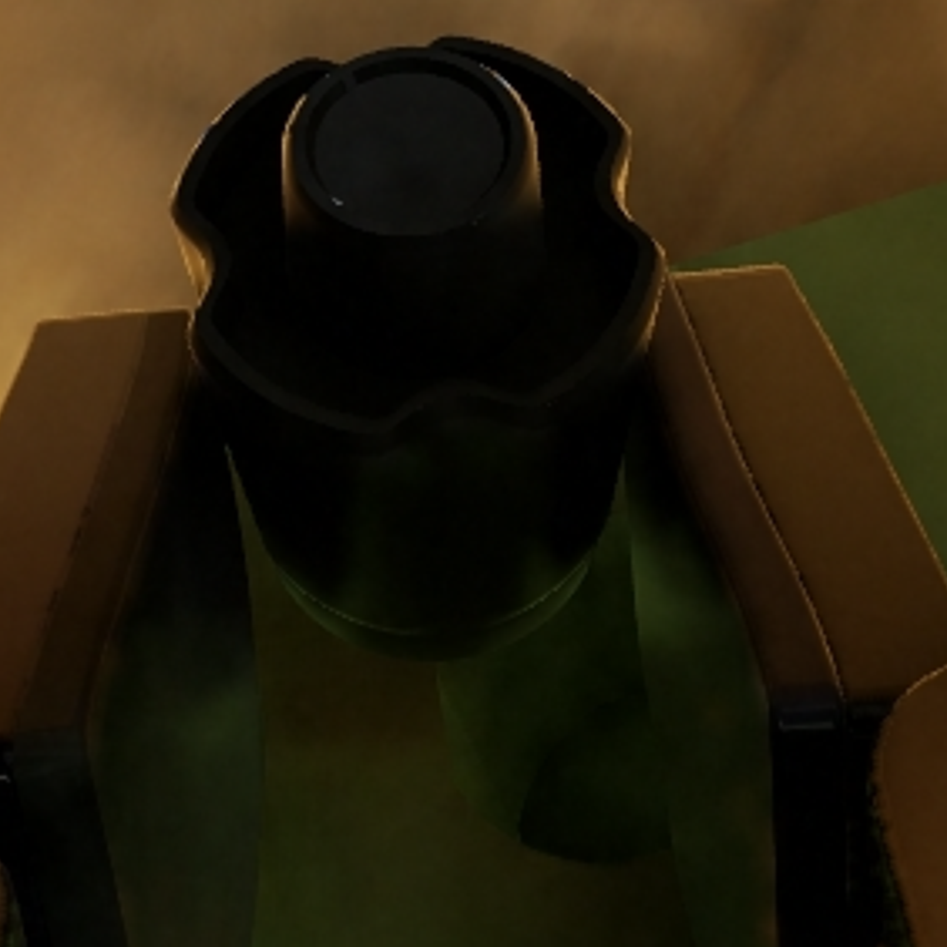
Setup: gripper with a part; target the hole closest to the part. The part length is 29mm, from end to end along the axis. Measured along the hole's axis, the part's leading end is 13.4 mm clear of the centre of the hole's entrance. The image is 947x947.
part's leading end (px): [433, 509]
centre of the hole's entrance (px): [633, 673]
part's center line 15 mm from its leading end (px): [421, 341]
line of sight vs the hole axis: 33°
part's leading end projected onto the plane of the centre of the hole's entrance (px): [505, 660]
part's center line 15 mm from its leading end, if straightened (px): [333, 302]
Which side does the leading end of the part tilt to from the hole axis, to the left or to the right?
left
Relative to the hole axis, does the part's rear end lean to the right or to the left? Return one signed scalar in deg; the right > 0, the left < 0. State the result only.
10
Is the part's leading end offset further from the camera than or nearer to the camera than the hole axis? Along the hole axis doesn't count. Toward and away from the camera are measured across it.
further
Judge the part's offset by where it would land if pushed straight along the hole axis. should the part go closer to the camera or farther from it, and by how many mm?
closer to the camera, 3.8 mm
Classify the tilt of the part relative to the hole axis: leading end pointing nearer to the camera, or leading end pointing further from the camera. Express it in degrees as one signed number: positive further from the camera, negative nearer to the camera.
14
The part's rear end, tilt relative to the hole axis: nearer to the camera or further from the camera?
nearer
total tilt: 17°
